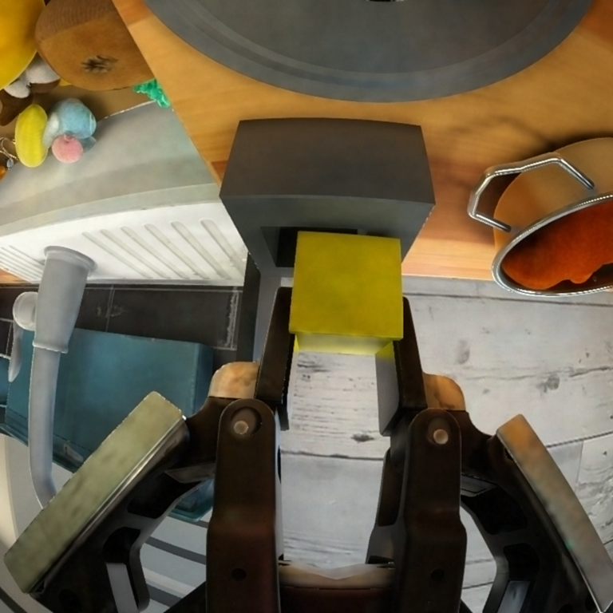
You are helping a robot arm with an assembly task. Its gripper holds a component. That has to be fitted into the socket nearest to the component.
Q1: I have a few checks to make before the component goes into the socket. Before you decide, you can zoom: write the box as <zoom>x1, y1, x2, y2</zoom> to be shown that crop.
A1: <zoom>190, 140, 500, 450</zoom>
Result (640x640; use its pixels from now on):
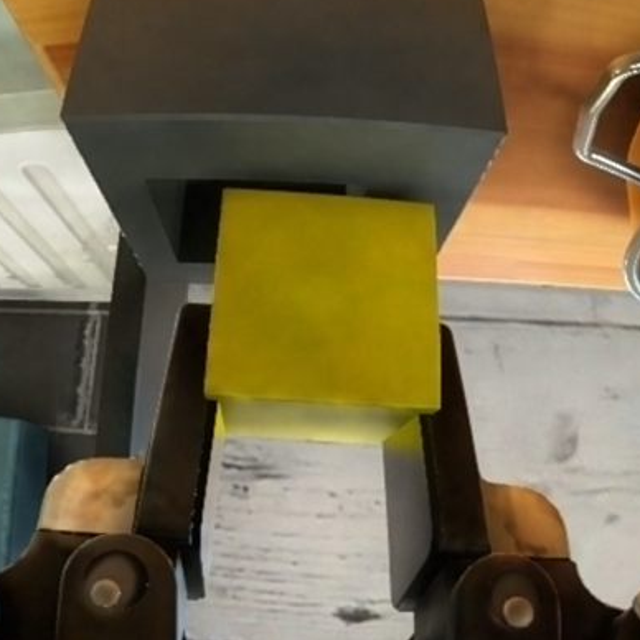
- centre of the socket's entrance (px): (258, 229)
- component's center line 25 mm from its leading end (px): (313, 400)
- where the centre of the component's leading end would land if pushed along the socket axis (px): (319, 223)
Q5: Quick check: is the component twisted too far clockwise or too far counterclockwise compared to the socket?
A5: clockwise
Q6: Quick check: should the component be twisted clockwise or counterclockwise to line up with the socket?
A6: counterclockwise
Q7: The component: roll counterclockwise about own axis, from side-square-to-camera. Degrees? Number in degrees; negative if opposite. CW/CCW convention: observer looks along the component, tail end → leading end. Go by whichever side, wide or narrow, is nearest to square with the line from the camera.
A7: -5
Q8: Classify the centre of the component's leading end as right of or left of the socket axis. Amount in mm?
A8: right, 10 mm
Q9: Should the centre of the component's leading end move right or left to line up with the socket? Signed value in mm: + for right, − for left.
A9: -10
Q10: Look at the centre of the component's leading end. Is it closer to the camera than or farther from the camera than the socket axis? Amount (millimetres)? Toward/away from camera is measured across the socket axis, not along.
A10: closer, 3 mm
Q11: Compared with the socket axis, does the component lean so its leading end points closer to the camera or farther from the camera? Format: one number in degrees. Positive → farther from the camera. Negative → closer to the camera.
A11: +2
